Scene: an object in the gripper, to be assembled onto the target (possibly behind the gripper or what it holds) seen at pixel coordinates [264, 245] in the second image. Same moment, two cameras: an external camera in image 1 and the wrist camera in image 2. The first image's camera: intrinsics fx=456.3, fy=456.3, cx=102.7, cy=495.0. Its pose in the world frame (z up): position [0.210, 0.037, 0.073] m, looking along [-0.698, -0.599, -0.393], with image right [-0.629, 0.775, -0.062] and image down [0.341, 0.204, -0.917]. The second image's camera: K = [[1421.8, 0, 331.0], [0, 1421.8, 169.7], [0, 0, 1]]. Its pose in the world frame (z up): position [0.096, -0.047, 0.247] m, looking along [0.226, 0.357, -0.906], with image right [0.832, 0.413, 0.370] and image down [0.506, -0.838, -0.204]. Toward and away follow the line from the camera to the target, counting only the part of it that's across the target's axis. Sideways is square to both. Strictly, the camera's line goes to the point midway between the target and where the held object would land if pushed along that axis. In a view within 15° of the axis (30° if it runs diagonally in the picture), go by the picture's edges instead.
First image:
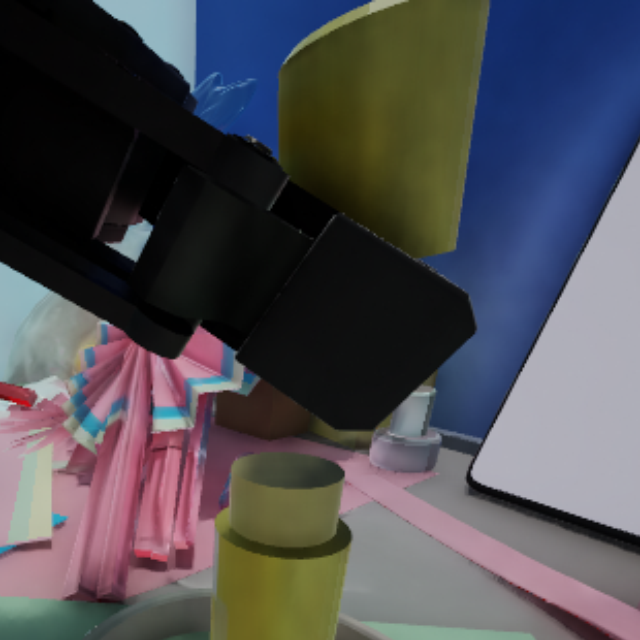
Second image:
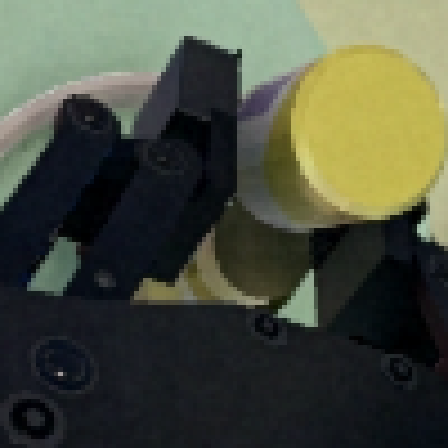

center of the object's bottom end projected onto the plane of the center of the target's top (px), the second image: (231, 192)
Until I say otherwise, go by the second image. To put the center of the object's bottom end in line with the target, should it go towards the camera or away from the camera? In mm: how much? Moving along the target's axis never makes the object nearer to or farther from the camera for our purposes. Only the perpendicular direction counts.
away, 1 mm
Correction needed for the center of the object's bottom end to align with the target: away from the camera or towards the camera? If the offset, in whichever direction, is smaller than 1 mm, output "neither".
neither
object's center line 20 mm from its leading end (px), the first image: (372, 76)
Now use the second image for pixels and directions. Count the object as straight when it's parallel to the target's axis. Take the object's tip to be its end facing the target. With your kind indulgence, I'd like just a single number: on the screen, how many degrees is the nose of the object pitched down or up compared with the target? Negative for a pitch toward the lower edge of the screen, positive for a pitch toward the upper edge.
+6°
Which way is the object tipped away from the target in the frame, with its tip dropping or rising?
rising
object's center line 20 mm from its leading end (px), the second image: (361, 133)
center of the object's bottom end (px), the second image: (296, 153)
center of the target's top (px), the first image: (286, 468)
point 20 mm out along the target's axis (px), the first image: (300, 330)
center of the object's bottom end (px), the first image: (360, 264)
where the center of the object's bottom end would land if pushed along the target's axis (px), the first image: (332, 458)
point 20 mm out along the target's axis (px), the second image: (311, 222)
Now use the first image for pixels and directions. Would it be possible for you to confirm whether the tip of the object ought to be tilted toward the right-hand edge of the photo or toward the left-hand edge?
It ought to be tilted toward the left-hand edge.
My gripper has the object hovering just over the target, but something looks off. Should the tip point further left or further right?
Further left.
